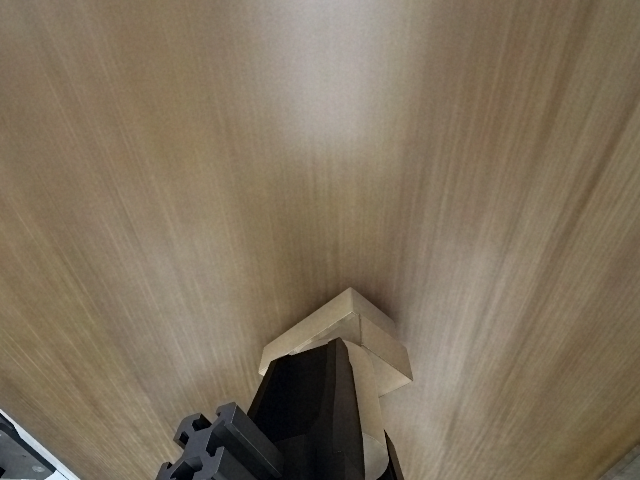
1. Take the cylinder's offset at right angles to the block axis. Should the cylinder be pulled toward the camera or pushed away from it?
pushed

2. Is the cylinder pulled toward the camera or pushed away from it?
pulled

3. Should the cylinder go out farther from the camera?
Yes

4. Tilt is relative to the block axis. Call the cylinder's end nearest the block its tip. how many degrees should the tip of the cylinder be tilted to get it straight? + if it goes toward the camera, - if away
+7.0°

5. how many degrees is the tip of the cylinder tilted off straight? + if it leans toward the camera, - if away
-7.0°

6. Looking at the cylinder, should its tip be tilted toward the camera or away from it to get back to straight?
toward
